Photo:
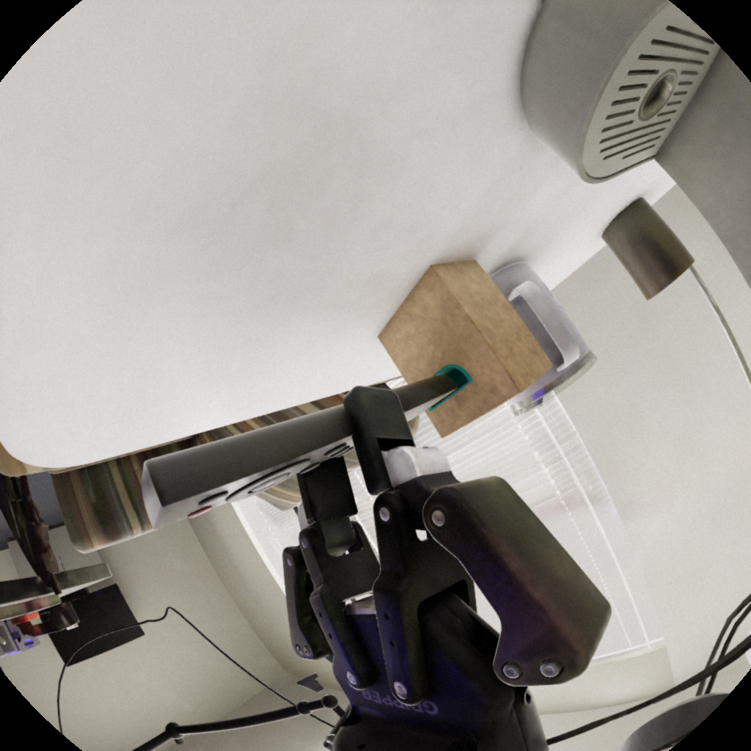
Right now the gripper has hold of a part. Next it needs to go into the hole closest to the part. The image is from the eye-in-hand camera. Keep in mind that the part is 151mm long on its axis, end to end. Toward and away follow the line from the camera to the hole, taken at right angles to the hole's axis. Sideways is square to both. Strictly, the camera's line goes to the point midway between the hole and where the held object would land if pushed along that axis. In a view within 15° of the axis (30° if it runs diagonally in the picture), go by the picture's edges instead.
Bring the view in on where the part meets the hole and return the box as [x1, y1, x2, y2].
[210, 270, 520, 580]
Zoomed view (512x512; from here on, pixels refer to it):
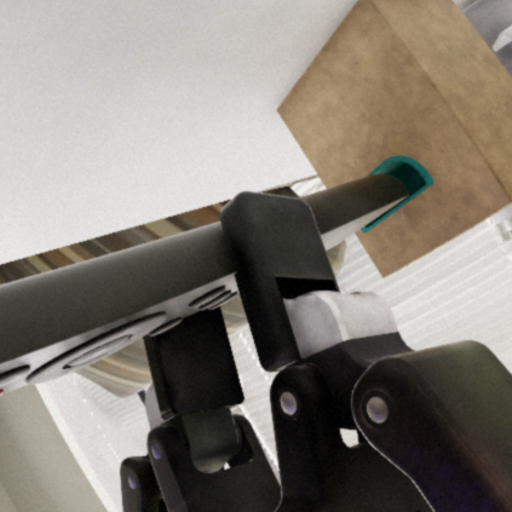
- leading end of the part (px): (361, 205)
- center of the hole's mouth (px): (384, 191)
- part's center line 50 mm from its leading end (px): (274, 239)
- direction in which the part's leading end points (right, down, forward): [0.60, -0.14, 0.79]
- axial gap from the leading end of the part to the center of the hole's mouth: 13 mm
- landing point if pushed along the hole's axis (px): (383, 193)
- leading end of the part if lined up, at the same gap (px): (361, 203)

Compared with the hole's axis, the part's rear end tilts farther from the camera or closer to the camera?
closer

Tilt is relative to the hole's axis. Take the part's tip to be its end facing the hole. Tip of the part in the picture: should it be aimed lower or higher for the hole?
higher

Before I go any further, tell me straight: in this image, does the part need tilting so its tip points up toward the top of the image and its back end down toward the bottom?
Yes
